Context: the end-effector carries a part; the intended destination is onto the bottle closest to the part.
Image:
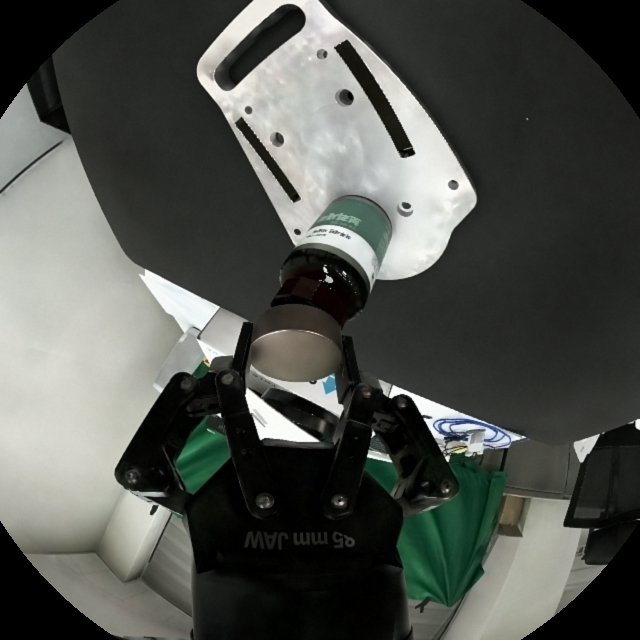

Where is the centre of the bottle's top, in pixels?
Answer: [303, 320]

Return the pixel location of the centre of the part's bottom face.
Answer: [296, 335]

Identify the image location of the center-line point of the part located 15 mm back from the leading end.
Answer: [295, 356]

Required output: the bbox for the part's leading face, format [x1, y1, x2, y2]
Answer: [251, 303, 341, 359]

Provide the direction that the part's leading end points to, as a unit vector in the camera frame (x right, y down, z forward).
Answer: [-0.01, -0.75, 0.66]

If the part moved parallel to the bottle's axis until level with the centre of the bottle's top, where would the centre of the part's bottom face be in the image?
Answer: [304, 320]

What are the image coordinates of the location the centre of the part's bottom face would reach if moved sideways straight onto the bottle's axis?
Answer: [295, 335]

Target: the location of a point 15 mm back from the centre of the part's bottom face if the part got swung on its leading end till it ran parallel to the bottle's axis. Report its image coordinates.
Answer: [285, 355]

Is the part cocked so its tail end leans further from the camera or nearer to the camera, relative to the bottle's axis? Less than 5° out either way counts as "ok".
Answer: Nearer

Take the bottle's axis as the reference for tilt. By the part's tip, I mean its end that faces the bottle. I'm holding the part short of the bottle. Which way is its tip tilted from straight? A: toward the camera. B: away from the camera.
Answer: B

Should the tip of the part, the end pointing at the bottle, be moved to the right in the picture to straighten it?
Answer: Yes

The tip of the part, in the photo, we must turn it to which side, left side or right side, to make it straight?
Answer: right
